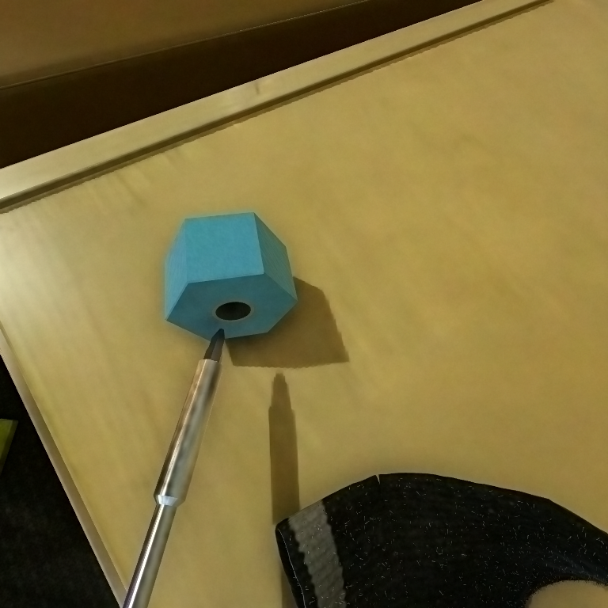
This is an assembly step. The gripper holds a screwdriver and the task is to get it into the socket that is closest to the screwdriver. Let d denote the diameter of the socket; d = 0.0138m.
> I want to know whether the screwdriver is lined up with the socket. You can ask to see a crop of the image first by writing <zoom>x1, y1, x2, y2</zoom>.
<zoom>190, 280, 330, 420</zoom>
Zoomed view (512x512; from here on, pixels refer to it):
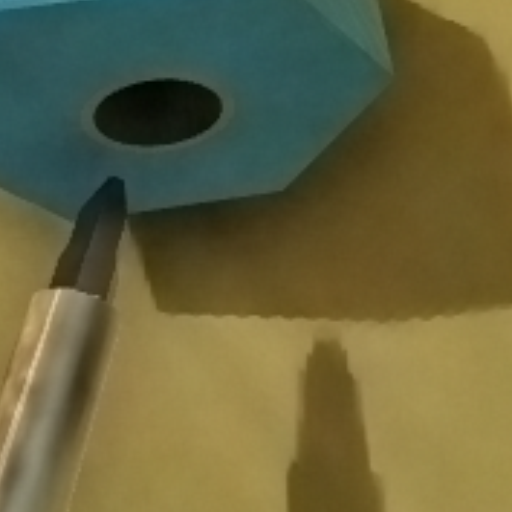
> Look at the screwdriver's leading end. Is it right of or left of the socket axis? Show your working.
Leading end at (116, 181), socket at (158, 113)
Gap along the axis ≈ 5.8 mm
Pushed straight in, it lands at (112, 135)
Its miss has a component of 48.0 px left
Scale that way ≈ 9.34 px/mm
Offset = 48.0 / 9.34 = 5.1 mm
So: Left
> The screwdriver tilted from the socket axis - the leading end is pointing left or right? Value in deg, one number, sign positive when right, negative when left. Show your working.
Leading end at (116, 181)
30 mm back along its center line: (33, 446)
If it were straight, that would be at (141, 453)
The difference has a component of 105.9 px left
At about 10.86 px/mm, that's 105.9 / 10.86 = 9.8 mm
Its back end leans asin(9.8 / 30) = 19° that way, so its leading end points right
So: 19
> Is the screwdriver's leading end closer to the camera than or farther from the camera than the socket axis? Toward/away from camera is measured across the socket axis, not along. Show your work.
Leading end at (116, 181), socket at (158, 113)
Gap along the axis ≈ 5.8 mm
Pushed straight in, it lands at (112, 135)
Its miss has a component of 16.7 px farther from the camera
Scale that way ≈ 4.69 px/mm
Offset = 16.7 / 4.69 = 3.6 mm
So: Farther
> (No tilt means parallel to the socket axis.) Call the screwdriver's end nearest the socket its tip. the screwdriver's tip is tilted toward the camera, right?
no
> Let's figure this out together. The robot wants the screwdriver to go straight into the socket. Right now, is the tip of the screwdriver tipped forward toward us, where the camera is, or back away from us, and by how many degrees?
Back away from us, 3 degrees.
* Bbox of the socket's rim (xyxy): [93, 79, 222, 146]
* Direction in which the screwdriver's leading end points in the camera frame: [0.13, -0.79, 0.59]
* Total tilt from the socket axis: 19 degrees
